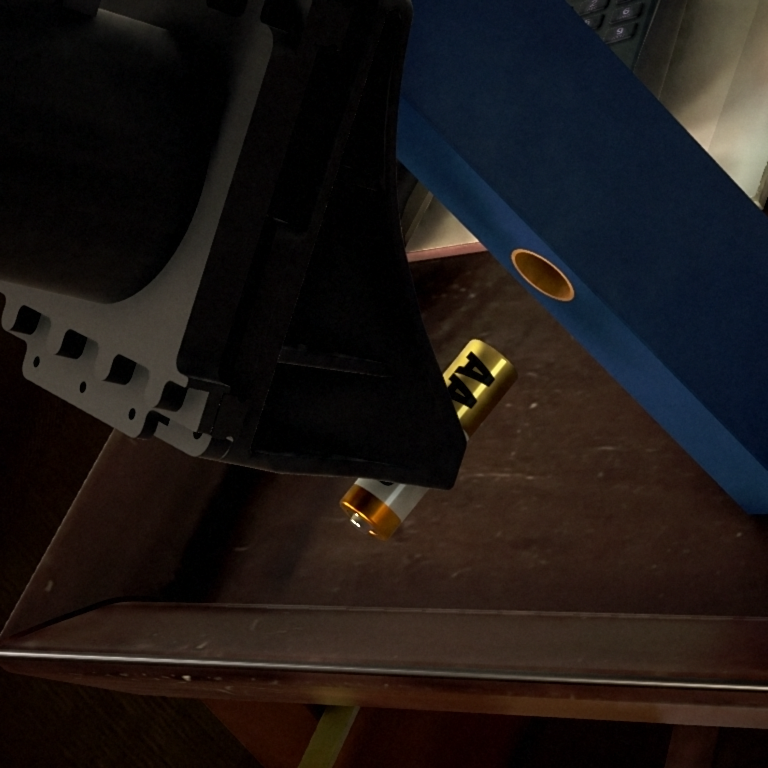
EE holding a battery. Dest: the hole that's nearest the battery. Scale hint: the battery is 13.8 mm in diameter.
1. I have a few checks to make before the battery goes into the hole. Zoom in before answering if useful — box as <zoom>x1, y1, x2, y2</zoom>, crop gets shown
<zoom>260, 200, 600, 540</zoom>
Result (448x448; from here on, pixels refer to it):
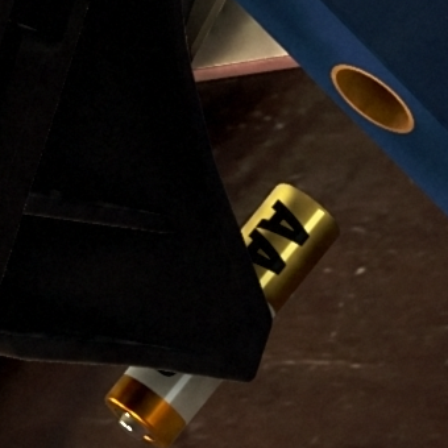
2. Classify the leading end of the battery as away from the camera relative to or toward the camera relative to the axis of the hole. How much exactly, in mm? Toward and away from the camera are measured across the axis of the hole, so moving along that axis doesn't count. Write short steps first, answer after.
Leading end at (310, 207), hole at (372, 99)
Gap along the axis ≈ 23.7 mm
Pushed straight in, it lands at (387, 107)
Its miss has a component of 2.8 px toward the camera
Scale that way ≈ 2.19 px/mm
Offset = 2.8 / 2.19 = 1.3 mm
Answer: toward, 1.3 mm
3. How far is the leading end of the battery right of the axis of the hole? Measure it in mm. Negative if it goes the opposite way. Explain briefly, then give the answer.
Leading end at (310, 207), hole at (372, 99)
Gap along the axis ≈ 23.7 mm
Pushed straight in, it lands at (387, 107)
Its miss has a component of 17.4 px right
Scale that way ≈ 5.71 px/mm
Offset = 17.4 / 5.71 = 3.0 mm
Answer: 3.0
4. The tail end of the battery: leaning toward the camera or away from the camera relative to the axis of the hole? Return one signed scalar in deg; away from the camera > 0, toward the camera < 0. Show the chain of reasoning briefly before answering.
Leading end at (310, 207)
50 mm back along its center line: (130, 430)
If it were straight, that would be at (140, 428)
The difference has a component of 9.9 px away from the camera
At about 1.63 px/mm, that's 9.9 / 1.63 = 6.1 mm
Its tail end leans asin(6.1 / 50) = 7° that way, so its leading end points toward the camera
Answer: 7
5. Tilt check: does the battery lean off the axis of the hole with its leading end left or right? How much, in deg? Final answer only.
right, 1°
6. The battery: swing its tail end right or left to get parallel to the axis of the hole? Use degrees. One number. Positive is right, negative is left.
1
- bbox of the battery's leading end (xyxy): [279, 181, 341, 234]
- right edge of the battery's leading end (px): (341, 233)
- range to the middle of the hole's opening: 62.8 cm
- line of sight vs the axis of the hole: 68°
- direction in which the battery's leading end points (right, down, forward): [0.62, -0.76, 0.20]
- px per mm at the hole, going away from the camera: 2.2
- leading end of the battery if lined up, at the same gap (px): (294, 199)
